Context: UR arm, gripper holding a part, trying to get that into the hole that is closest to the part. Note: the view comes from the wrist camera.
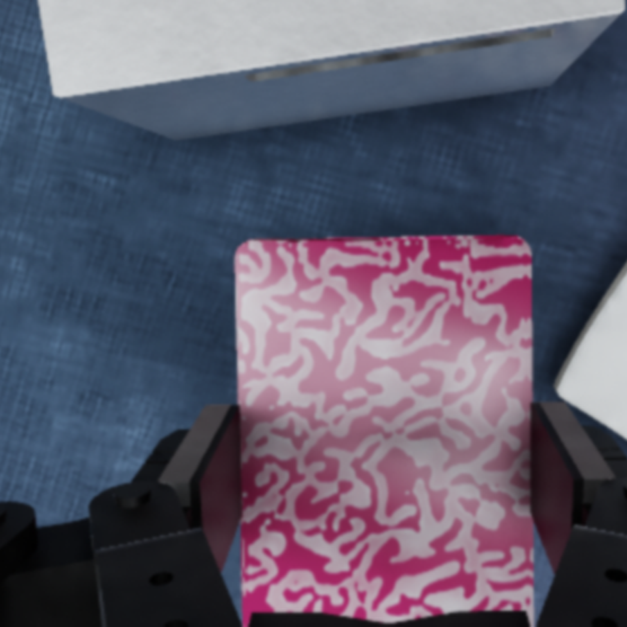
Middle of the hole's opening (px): (399, 55)
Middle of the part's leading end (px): (383, 236)
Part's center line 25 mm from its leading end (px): (384, 362)
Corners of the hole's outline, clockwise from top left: (242, 75), (558, 27), (551, 37), (250, 81)
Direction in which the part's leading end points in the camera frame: [-0.01, -1.00, -0.06]
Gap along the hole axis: 34.1 mm
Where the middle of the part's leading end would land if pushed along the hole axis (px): (359, 60)

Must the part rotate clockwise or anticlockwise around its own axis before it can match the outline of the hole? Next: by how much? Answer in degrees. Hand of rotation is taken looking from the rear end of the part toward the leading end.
Anticlockwise, 2.8°

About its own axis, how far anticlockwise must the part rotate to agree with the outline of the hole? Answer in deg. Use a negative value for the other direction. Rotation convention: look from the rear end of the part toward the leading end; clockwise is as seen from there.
+2.8

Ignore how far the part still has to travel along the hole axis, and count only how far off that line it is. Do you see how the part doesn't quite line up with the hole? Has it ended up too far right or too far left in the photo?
It's ended up too far left.

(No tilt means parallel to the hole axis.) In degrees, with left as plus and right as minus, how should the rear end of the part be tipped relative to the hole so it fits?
-7.1°

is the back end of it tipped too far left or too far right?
left

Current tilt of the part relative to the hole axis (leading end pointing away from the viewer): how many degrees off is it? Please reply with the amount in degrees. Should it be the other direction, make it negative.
+0.5
